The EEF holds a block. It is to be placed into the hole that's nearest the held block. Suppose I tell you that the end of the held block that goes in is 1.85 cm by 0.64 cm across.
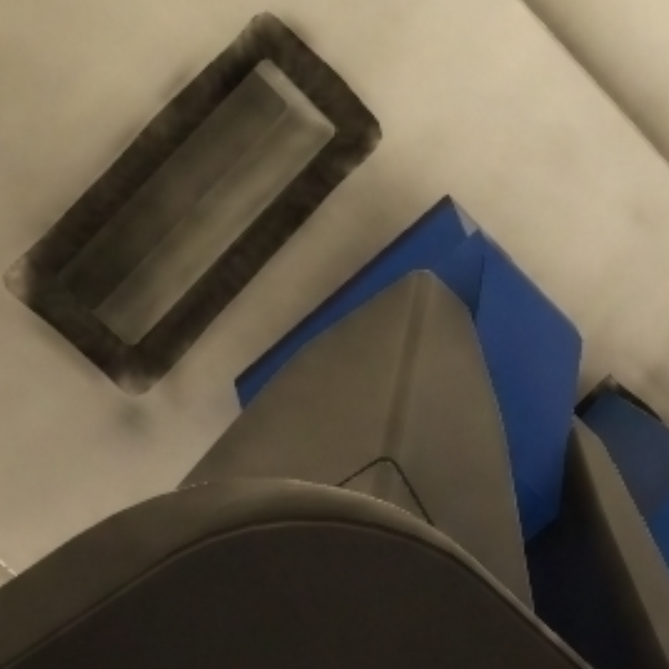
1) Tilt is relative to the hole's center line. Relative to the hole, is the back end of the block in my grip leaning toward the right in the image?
No
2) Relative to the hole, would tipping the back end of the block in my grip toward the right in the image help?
Yes
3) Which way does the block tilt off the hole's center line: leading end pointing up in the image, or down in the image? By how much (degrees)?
11 degrees up
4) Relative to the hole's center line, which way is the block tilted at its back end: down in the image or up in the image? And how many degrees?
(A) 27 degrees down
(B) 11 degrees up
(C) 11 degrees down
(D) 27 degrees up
C
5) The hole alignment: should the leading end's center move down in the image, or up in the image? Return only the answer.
Up
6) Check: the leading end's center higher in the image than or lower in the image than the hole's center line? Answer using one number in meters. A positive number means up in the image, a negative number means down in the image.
-0.0076
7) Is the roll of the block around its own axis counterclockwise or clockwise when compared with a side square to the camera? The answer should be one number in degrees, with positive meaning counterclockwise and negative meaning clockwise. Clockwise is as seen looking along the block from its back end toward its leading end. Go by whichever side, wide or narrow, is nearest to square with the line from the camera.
24
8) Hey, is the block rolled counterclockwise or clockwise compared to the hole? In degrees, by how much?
1 degree counterclockwise
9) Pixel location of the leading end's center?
(372, 318)
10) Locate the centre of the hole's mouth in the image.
(200, 203)
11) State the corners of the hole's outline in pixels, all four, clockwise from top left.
(266, 53), (344, 133), (135, 353), (52, 277)
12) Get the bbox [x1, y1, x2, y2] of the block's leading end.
[232, 192, 511, 441]
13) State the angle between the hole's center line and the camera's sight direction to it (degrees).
20
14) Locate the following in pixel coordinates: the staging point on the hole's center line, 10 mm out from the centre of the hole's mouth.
(249, 236)
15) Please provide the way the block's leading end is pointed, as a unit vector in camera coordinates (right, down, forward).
[-0.21, -0.43, 0.88]
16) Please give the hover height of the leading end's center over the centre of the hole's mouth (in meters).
0.0041
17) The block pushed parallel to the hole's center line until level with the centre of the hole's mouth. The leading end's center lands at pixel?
(350, 304)
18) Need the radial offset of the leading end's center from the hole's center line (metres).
0.0125
